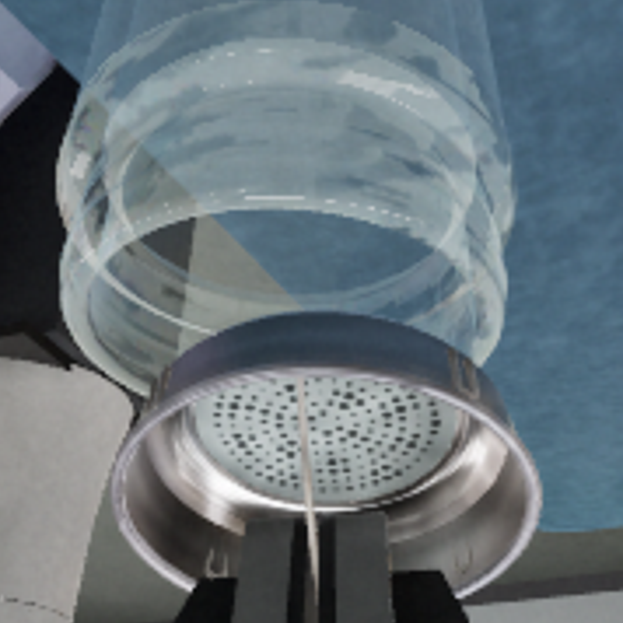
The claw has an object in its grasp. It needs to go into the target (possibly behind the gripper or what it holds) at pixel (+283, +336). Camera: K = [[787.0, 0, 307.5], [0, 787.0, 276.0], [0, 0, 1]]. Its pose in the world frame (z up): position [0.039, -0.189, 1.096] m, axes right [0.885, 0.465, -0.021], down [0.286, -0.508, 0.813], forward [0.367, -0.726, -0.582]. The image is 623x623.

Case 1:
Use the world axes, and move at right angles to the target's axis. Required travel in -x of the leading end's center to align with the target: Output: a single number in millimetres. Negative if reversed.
8.5
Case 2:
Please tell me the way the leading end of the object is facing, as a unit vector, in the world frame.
[0.14, -0.22, -0.97]
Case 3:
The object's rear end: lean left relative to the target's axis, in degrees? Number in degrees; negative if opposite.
1.3
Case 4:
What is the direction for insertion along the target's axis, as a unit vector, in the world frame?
[0.00, 0.00, -1.00]
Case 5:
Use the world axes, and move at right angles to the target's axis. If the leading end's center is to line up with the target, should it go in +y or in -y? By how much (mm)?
+y, 3.3 mm
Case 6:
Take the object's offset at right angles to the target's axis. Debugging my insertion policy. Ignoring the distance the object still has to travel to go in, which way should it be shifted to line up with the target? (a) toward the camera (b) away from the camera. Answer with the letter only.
a
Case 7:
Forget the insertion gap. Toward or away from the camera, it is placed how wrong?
Too far away from the camera
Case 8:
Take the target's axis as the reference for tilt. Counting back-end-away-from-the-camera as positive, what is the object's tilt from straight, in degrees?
-15.1 degrees
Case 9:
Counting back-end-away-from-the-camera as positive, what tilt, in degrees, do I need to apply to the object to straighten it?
15.1 degrees
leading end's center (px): (326, 421)
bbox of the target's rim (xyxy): [86, 211, 478, 420]
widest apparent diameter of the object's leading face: 322 px
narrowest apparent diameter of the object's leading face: 212 px
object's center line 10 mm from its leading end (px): (324, 483)
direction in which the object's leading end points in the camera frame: [0.04, -0.63, 0.77]
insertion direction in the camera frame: [0.02, -0.81, 0.58]
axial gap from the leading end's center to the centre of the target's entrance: 9.1 mm
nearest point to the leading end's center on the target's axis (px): (280, 397)
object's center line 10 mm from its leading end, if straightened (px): (325, 493)
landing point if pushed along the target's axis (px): (326, 362)
